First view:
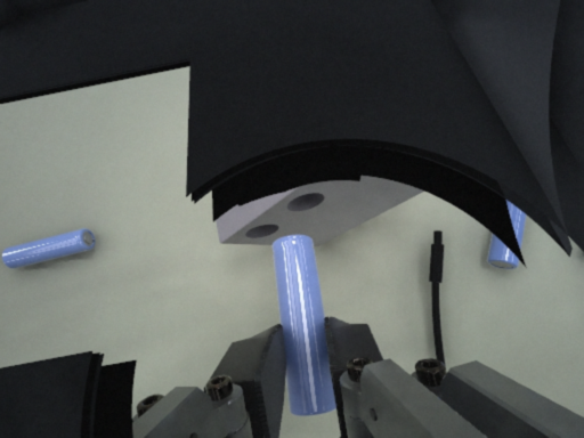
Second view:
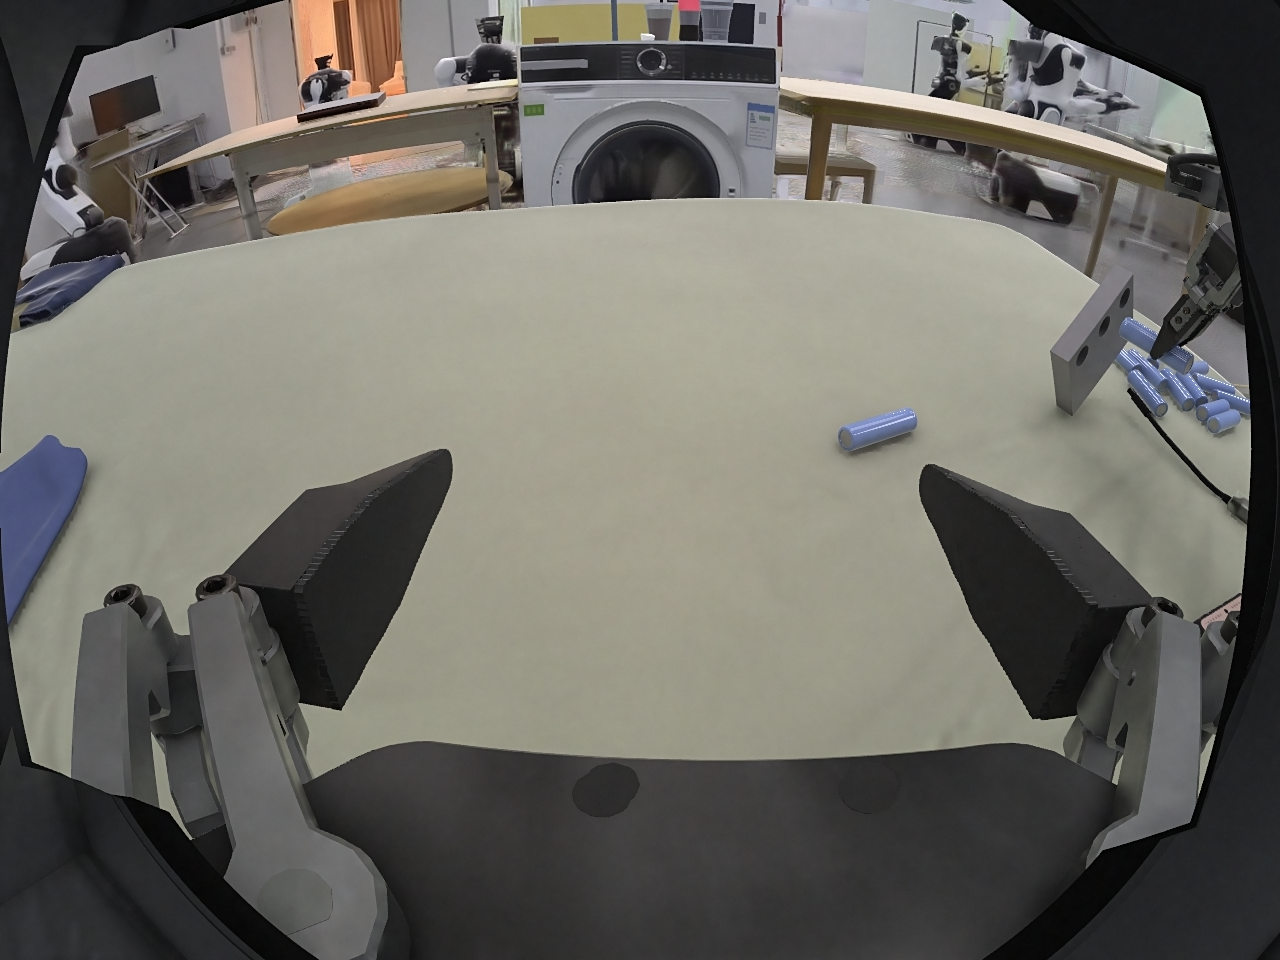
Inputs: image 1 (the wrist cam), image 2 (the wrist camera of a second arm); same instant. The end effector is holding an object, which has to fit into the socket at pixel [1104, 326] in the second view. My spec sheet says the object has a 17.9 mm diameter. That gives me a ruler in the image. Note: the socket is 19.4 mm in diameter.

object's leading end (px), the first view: (292, 241)
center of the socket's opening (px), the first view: (305, 202)
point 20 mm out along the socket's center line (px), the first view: (316, 239)
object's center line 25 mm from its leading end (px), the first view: (299, 298)
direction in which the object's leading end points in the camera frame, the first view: [-0.13, -0.91, 0.39]
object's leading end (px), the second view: (1124, 326)
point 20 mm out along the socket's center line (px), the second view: (1123, 337)
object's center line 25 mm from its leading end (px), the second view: (1149, 341)
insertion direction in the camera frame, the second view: [-0.45, -0.56, 0.69]
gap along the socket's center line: 21.1 mm
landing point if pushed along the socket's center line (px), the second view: (1103, 314)
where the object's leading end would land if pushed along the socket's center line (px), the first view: (280, 198)

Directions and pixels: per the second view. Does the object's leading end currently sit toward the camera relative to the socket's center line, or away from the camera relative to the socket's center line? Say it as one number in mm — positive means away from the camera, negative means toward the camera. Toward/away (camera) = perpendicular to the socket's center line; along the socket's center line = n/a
-14.3

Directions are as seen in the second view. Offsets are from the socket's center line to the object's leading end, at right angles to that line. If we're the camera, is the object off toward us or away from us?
toward us

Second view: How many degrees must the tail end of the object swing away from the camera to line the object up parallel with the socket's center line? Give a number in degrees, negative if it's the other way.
7

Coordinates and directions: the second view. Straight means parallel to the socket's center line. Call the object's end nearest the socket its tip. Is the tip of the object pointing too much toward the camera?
No

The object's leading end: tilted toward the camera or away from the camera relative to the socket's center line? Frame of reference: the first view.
away

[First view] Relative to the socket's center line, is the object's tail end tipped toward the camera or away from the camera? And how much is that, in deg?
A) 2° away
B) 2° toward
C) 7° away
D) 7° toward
B
